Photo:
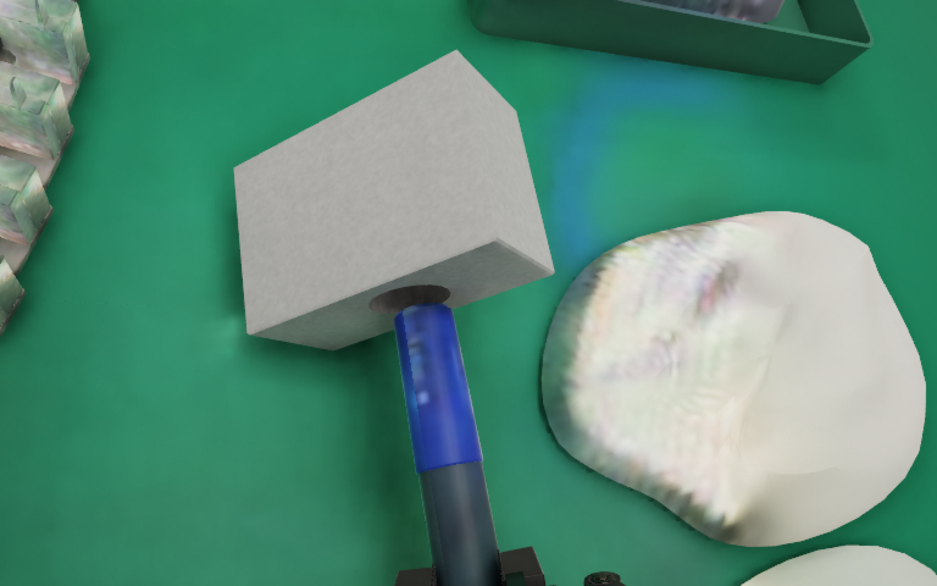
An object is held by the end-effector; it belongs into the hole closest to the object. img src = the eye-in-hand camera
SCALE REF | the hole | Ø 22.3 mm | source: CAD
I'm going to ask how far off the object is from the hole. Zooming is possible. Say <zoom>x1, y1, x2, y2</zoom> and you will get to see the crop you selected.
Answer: <zoom>190, 210, 530, 550</zoom>
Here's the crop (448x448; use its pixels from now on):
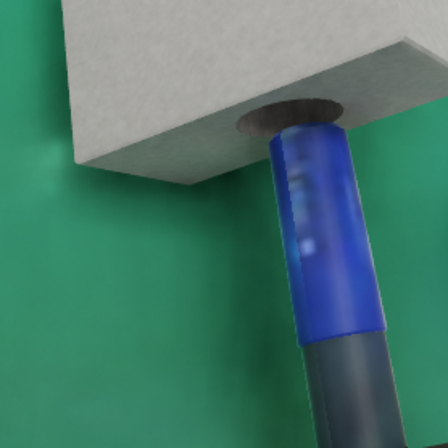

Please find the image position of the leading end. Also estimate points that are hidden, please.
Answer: (306, 134)

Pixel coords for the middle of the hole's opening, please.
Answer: (289, 118)

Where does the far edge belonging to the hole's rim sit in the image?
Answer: (293, 134)

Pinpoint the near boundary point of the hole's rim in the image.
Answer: (286, 100)

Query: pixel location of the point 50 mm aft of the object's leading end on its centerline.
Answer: (350, 379)

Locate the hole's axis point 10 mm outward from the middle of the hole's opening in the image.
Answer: (297, 164)

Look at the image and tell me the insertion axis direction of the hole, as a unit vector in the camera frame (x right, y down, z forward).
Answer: [-0.18, -0.93, 0.31]

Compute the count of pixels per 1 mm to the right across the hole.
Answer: 4.9

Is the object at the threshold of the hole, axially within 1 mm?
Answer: no

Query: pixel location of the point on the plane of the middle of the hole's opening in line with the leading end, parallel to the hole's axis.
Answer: (304, 121)

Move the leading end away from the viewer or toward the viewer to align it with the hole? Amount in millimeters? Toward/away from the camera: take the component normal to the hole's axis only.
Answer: toward, 3.3 mm

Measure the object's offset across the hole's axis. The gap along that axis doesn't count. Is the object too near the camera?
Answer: No
